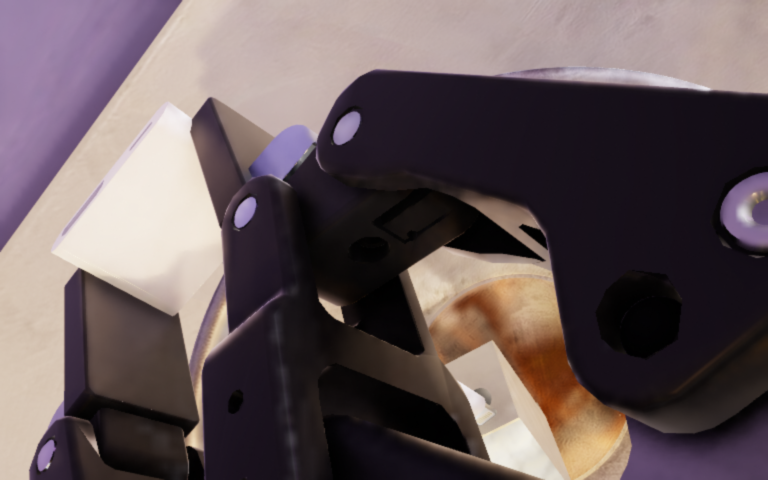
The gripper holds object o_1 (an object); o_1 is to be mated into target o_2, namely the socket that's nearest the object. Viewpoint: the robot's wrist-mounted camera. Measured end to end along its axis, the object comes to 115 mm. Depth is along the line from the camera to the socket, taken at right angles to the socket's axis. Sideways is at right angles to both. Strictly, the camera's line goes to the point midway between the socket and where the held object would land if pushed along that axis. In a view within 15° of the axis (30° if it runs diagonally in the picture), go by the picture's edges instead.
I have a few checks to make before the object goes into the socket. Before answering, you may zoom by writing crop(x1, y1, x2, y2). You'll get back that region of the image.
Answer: crop(430, 340, 560, 470)
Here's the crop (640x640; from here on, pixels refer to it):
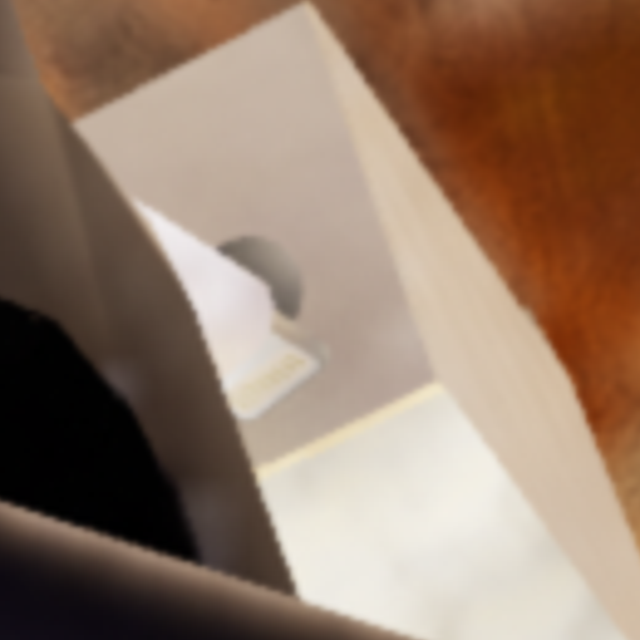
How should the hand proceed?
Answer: Tilt the object's back end 15° right and 3° away from the camera, pivoting on its leading end. Shift the object 1.7 mm left and 9.2 mm away from the camera. Then push it straight in.
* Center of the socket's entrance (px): (201, 319)
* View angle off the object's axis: 45°
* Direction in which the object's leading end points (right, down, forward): [0.70, 0.52, 0.49]
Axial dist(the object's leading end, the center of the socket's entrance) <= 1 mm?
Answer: Yes
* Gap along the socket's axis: 0.6 mm
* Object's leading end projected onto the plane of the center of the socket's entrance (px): (295, 393)
